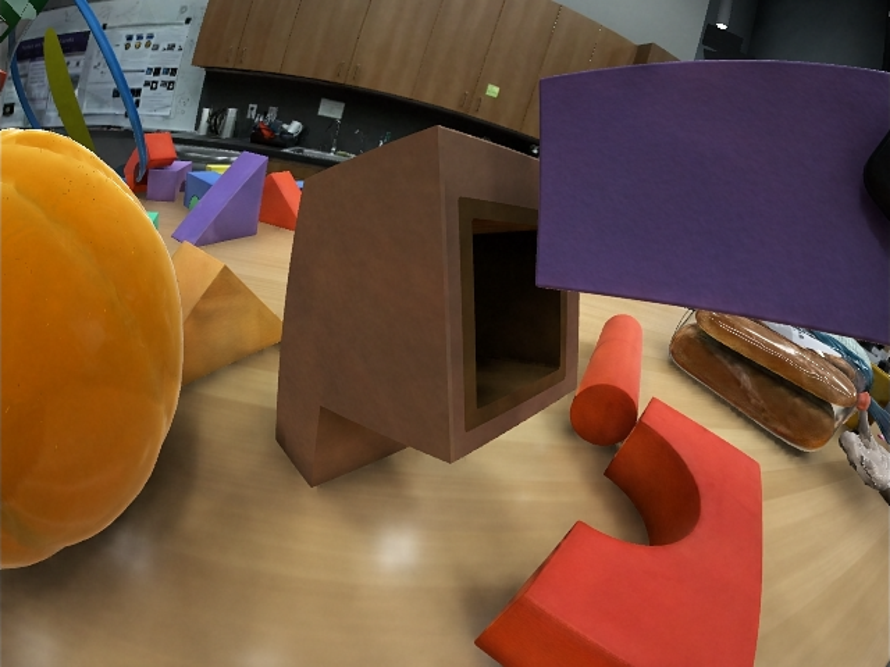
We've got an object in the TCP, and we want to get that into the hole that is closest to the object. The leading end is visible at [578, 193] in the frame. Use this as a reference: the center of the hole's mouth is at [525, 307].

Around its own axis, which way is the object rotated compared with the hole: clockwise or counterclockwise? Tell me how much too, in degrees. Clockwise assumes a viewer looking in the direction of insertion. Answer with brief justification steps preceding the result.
Across its leading end, its midline runs from [574, 283] to [577, 109]
Matched to the hole, that would run from [575, 283] to [577, 108]
So it's rolled about 1° clockwise
=> Clockwise, 1°
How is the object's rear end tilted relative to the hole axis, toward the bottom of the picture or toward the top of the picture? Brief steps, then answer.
Leading end at [578, 193]
50 mm back along its center line: [824, 211]
If it were straight, that would be at [825, 190]
The difference has a component of 20.1 px toward the bottom of the picture
At about 5.75 px/mm, that's 20.1 / 5.75 = 3.5 mm
Its rear end leans asin(3.5 / 50) = 4° that way, so its leading end points toward the top of the picture
=> Down
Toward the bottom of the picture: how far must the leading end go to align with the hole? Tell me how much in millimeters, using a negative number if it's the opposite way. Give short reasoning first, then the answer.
Leading end at [578, 193], hole at [525, 307]
Gap along the axis ≈ 14.8 mm
Pushed straight in, it lands at [519, 199]
Its miss has a component of 108.4 px toward the top of the picture
Scale that way ≈ 4.35 px/mm
Offset = 108.4 / 4.35 = 24.9 mm
=> 24.9
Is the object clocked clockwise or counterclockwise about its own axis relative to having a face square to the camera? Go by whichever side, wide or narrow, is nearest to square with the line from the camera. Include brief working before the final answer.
Across its leading end, its midline runs from [574, 283] to [577, 109]
Square to the camera, that would run from [580, 281] to [572, 105]
So it's rolled about 9° clockwise
=> Clockwise
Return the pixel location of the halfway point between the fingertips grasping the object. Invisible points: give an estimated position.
[868, 256]
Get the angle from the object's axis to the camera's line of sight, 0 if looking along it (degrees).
67°
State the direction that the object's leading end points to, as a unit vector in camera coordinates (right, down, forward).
[-0.75, -0.16, 0.65]
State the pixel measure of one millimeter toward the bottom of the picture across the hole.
4.3
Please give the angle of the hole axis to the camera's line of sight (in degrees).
58°
